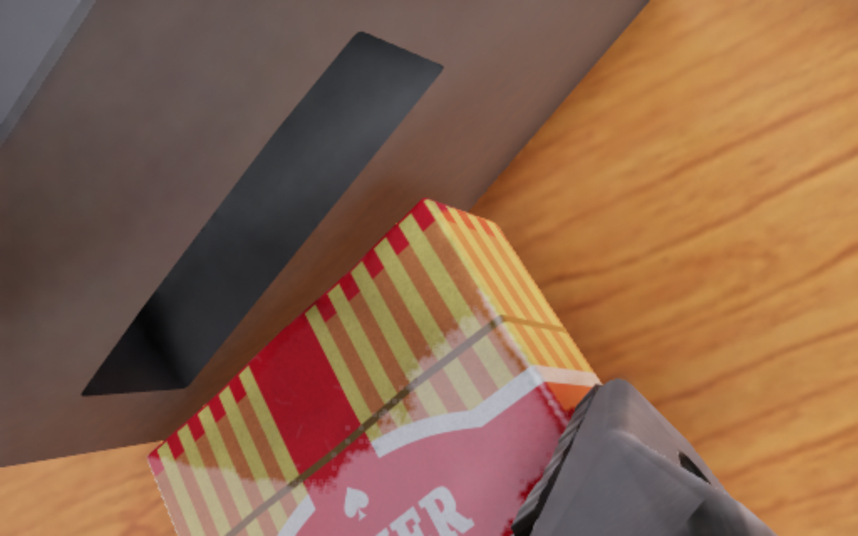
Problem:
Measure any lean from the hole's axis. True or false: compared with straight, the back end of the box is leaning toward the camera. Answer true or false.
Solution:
true
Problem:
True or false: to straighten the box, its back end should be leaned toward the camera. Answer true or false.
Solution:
false
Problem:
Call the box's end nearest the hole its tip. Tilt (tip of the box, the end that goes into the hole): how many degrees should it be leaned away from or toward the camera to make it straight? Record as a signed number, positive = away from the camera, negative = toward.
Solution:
-4°
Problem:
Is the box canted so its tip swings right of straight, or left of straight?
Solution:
Right
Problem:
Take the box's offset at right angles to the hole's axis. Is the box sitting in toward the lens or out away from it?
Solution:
out
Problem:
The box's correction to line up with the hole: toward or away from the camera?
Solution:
Toward
